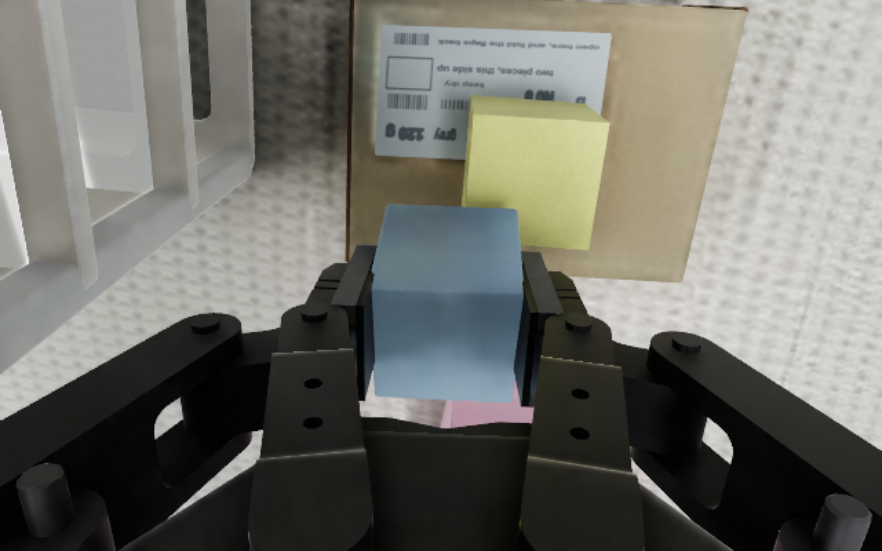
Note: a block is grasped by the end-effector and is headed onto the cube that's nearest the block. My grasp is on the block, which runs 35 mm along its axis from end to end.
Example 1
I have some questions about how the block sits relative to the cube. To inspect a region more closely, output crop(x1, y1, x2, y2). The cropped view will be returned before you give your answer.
crop(230, 10, 760, 540)
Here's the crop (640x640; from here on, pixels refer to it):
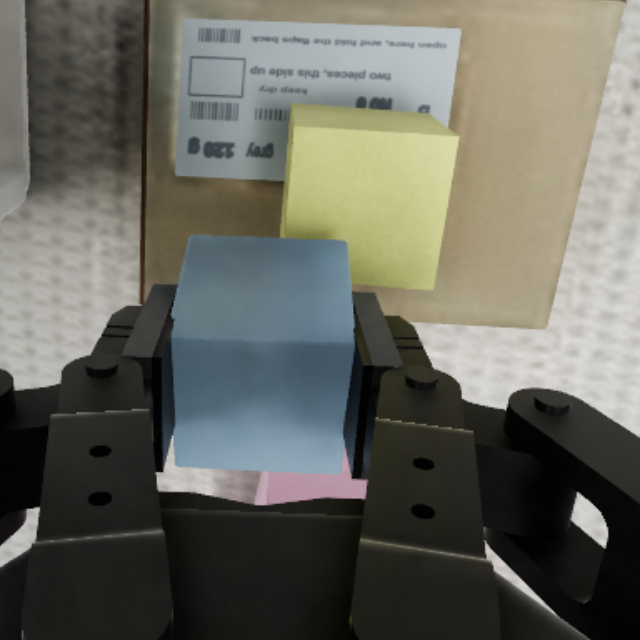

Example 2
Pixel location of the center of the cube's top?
[366, 211]

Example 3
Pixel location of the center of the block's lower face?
[266, 301]

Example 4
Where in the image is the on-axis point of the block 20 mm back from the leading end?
[262, 358]

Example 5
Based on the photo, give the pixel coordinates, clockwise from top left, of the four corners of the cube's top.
[292, 123], [460, 136], [434, 291], [279, 279]

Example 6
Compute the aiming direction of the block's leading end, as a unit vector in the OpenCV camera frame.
[0.05, -0.60, 0.80]

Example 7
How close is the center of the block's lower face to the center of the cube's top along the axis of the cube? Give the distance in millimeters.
5.5 mm

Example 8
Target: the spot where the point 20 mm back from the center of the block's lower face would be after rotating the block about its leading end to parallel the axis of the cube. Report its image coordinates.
[263, 339]

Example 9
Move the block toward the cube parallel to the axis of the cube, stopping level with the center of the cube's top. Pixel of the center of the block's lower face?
[267, 292]

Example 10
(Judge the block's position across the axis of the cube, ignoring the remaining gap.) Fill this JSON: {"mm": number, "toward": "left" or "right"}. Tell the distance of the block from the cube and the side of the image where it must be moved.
{"mm": 23.7, "toward": "right"}

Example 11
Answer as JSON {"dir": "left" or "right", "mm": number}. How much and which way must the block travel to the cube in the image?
{"dir": "right", "mm": 23.7}

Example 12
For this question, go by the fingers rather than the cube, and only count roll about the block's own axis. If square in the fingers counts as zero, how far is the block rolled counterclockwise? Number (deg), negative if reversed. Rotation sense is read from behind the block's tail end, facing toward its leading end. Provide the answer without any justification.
+1

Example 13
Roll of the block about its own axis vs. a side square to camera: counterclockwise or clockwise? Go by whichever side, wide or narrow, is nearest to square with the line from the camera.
counterclockwise

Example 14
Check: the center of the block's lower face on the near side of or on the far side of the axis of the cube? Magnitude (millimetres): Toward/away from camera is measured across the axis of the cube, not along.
17.1 mm to the far side

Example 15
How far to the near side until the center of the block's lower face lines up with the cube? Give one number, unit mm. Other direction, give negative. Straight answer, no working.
+17.1

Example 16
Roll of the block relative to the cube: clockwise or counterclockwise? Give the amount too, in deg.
2 deg counterclockwise

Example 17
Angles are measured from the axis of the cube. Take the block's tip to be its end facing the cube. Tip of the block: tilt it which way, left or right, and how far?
2° to the left

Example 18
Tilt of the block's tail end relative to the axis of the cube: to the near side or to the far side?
far side

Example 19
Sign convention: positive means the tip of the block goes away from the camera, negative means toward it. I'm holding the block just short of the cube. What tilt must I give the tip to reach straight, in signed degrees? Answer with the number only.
13
